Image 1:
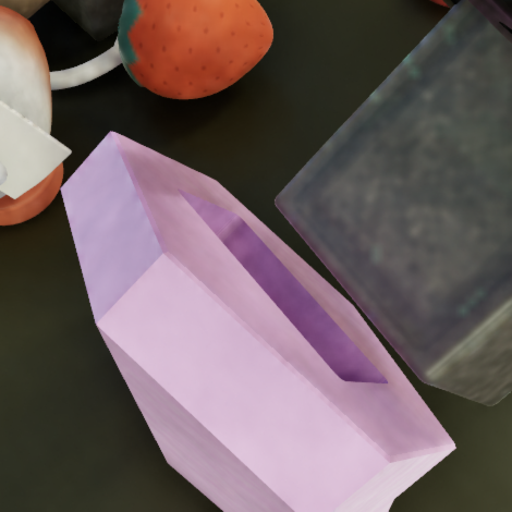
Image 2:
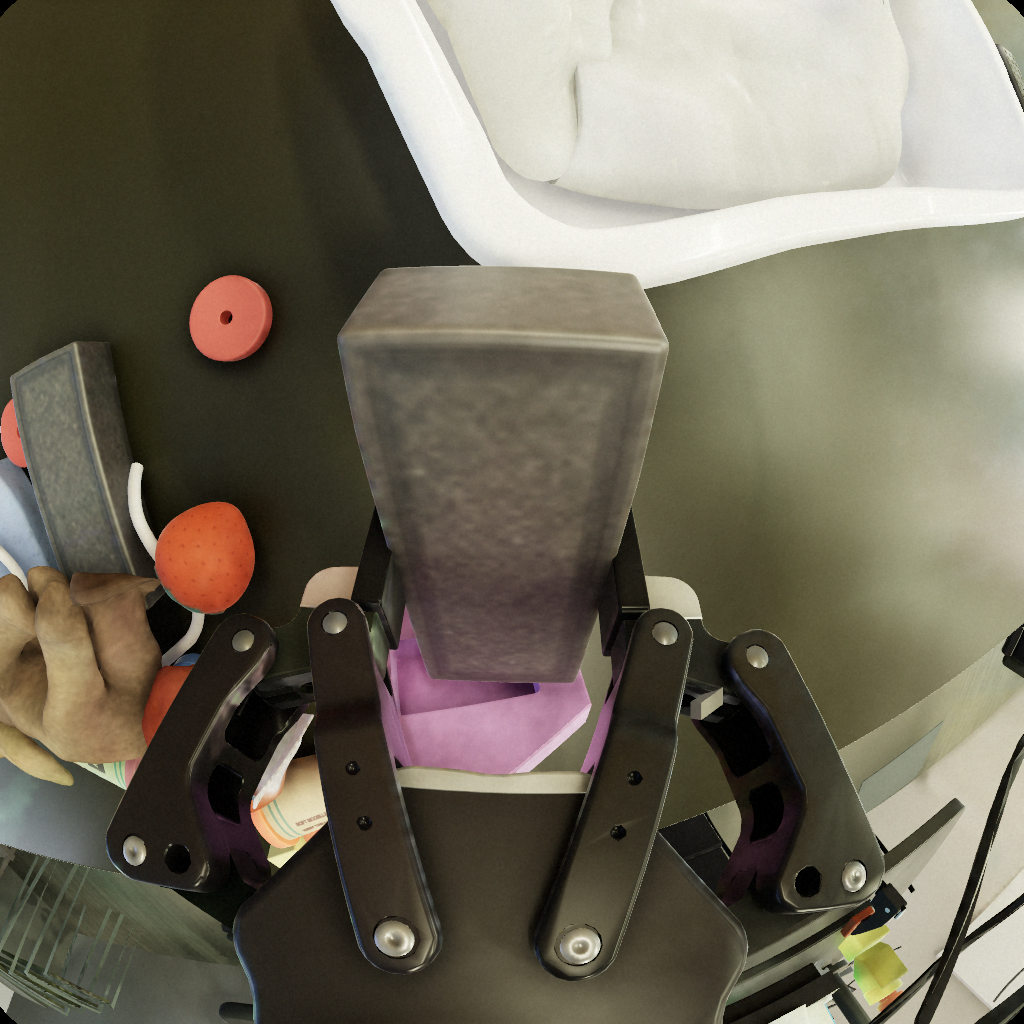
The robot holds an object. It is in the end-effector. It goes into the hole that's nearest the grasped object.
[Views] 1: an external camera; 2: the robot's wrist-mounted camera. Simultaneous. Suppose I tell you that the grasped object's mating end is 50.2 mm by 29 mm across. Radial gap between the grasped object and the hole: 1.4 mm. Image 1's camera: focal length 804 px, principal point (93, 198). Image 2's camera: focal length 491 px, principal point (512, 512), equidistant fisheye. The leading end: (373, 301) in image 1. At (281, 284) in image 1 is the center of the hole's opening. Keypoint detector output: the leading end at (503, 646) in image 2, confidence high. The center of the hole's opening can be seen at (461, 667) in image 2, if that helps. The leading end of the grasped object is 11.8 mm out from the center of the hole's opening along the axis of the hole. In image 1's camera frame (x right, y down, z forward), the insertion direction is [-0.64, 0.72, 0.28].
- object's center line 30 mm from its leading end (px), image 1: (489, 191)
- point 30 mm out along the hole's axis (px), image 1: (385, 183)
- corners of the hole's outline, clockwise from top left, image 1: (174, 187), (238, 214), (390, 383), (341, 381)
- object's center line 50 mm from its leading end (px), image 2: (503, 563)
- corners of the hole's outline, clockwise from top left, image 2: (388, 641), (522, 620), (541, 692), (394, 716)
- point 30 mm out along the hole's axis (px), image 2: (453, 624)
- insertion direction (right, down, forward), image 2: [0.00, 0.71, 0.70]
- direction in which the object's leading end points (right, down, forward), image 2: [-0.02, 0.67, 0.74]
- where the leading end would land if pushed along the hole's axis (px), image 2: (503, 661)
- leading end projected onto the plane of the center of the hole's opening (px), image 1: (330, 341)

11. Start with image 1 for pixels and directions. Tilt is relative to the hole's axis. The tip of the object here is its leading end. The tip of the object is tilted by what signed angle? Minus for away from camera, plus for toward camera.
-3°

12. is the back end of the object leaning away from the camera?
no

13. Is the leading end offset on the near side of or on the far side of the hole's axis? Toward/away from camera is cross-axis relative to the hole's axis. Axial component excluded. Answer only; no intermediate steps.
near side

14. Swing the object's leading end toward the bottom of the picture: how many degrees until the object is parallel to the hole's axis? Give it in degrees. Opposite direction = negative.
-1

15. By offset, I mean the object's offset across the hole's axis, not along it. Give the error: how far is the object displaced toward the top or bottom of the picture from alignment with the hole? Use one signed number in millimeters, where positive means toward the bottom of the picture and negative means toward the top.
+14.9 mm

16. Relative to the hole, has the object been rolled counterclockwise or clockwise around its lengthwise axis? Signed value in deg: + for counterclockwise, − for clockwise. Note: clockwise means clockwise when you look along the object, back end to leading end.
-13
